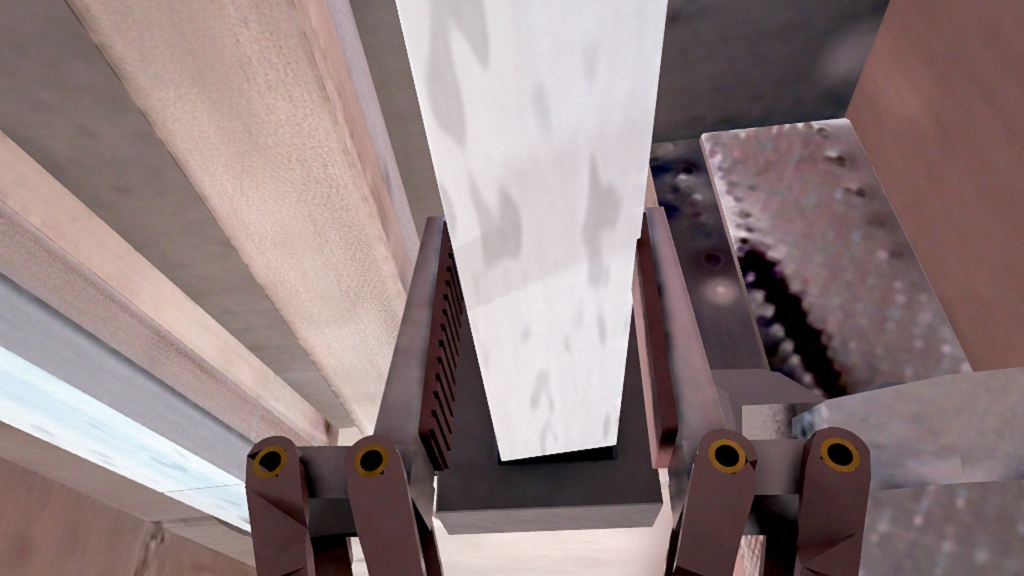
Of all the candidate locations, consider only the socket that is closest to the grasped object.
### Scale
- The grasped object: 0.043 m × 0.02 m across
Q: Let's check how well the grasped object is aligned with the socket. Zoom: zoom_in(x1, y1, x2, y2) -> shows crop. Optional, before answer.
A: zoom_in(340, 116, 800, 576)
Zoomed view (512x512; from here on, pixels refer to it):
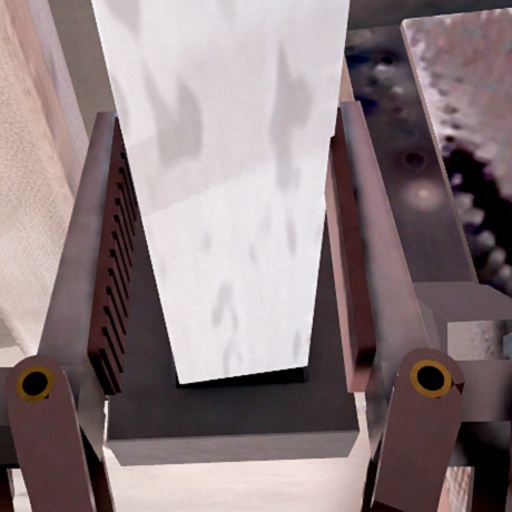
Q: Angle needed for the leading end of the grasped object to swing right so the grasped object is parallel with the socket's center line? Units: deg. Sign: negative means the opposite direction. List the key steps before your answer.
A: Leading end at (239, 348)
50 mm back along its center line: (234, 270)
If it were straight, that would be at (237, 282)
The difference has a component of 3.1 px left
At about 3.53 px/mm, that's 3.1 / 3.53 = 0.9 mm
Its rear end leans asin(0.9 / 50) = 1° that way, so its leading end points right
Final answer: -1
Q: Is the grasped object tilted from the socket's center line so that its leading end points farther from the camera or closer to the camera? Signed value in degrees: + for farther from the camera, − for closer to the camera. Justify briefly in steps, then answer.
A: If it were straight, the grasped object would be seen about 21° from end-on
It's seen about 26° from end-on
Its rear end leans 26 - 21 = 5° farther from the camera, so its leading end points closer to the camera
Final answer: -5
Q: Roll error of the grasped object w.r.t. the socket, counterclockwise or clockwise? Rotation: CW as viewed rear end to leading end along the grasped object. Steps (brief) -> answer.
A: Across its leading end, its midline runs from (176, 357) to (301, 339)
Matched to the socket, that would run from (176, 351) to (302, 344)
So it's rolled about 6° counterclockwise
Final answer: counterclockwise
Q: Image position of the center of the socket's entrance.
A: (238, 352)
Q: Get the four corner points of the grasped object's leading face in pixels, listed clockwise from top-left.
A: (173, 330), (295, 313), (307, 366), (179, 384)
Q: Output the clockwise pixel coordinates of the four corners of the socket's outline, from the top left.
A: (171, 323), (302, 317), (310, 382), (172, 388)
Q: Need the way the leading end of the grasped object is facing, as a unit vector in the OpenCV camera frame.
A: [0.08, 0.61, 0.79]
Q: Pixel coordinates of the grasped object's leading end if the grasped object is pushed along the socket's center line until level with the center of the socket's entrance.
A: (239, 352)
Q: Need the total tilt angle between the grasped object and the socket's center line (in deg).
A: 4
